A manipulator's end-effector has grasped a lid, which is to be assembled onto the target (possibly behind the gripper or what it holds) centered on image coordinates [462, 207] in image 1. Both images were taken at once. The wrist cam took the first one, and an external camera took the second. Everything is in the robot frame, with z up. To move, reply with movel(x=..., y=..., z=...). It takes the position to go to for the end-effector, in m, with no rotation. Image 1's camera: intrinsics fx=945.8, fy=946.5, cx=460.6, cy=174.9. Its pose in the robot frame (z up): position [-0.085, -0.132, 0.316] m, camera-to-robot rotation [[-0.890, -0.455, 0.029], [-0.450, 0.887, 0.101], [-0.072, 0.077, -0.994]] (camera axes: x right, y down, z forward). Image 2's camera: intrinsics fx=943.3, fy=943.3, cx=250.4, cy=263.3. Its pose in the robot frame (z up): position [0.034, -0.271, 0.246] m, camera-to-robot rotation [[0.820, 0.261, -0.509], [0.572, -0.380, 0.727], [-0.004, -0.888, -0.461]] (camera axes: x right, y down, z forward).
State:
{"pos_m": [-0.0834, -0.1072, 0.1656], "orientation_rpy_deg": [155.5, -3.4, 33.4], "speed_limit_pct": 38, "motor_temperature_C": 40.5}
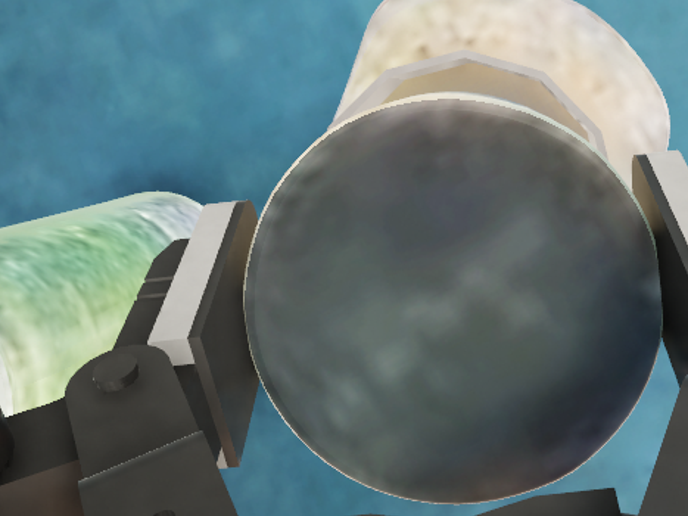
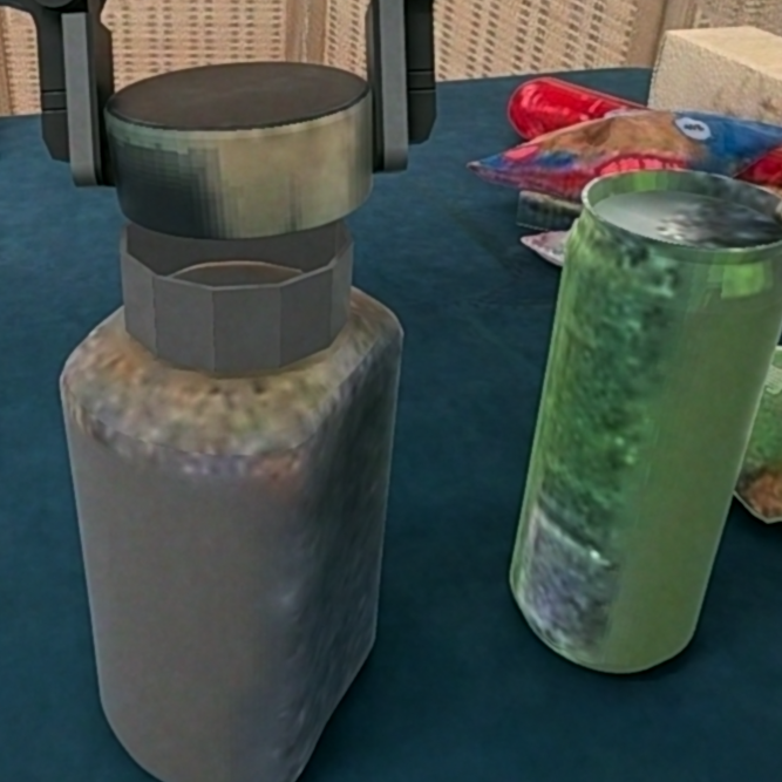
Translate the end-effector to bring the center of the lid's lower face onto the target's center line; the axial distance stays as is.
movel(x=-0.0796, y=-0.1166, z=0.1656)

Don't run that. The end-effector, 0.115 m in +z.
movel(x=-0.0834, y=-0.1072, z=0.2806)
